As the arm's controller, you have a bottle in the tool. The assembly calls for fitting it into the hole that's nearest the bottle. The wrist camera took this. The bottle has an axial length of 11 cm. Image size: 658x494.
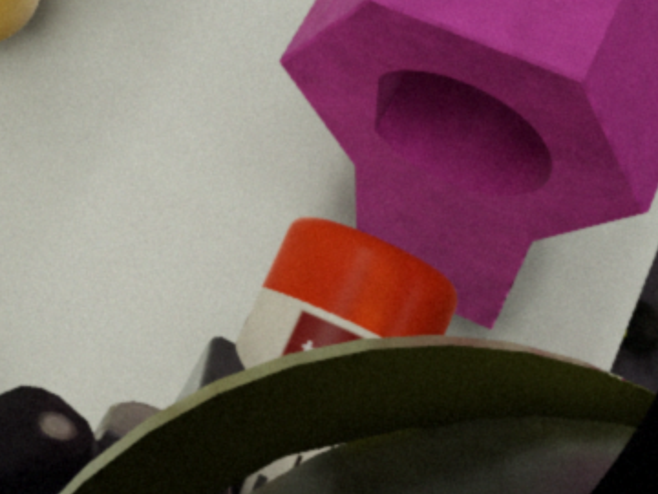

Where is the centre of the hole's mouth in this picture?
(454, 136)
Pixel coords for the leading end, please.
(376, 250)
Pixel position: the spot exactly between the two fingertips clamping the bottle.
(292, 428)
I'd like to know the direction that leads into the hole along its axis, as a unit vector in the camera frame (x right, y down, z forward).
[0.45, -0.80, 0.39]
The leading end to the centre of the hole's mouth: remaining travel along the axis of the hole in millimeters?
28.6 mm
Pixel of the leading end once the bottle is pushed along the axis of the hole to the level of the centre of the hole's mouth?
(442, 121)
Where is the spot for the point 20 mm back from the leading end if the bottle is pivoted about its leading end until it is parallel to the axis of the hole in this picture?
(325, 349)
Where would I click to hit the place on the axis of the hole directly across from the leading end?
(390, 264)
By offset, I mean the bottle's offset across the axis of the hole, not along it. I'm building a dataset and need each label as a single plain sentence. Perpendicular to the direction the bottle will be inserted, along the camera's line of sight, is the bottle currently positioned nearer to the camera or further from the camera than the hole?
It is positioned nearer to the camera.
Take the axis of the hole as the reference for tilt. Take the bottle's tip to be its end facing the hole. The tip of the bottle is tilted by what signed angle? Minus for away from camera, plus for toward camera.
+13.1°
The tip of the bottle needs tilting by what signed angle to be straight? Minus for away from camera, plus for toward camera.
-13.1°
